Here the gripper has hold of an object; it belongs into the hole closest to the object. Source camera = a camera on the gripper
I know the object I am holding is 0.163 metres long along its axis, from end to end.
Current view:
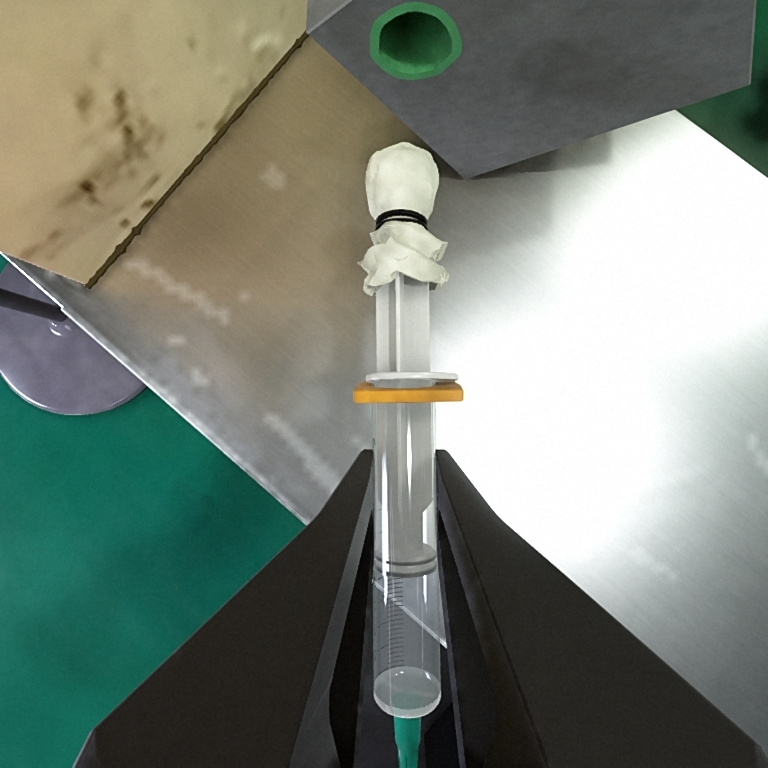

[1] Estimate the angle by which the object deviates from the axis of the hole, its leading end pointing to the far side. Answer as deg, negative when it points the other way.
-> 1

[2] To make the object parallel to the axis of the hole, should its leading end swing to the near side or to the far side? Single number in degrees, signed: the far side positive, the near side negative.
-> -1

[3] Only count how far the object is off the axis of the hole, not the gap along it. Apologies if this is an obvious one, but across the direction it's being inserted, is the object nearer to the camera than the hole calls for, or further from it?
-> nearer

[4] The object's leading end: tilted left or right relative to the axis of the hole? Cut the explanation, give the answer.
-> Left

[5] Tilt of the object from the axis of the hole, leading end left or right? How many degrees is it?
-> 3° left
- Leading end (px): (402, 153)
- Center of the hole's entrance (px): (415, 45)
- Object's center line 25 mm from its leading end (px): (403, 245)
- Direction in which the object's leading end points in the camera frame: [-0.01, -1.00, 0.07]
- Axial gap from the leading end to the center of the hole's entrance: 32 mm
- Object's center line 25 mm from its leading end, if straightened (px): (398, 246)
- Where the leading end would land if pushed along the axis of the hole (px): (407, 37)
